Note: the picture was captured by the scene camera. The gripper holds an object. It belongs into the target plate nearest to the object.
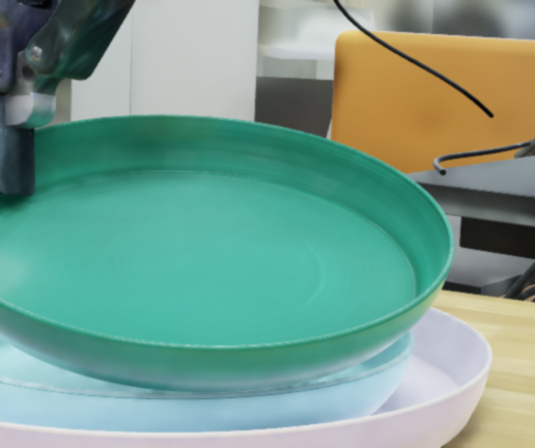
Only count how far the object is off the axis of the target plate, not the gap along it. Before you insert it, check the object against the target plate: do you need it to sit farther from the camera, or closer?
Farther

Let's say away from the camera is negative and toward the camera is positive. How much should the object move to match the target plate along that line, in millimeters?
-17 mm

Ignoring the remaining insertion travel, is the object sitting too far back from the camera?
No.

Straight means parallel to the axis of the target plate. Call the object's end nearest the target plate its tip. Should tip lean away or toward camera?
toward

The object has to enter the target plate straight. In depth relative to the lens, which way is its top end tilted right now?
Toward the lens

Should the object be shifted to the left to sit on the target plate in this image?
Yes

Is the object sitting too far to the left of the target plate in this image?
No

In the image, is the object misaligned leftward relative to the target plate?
No
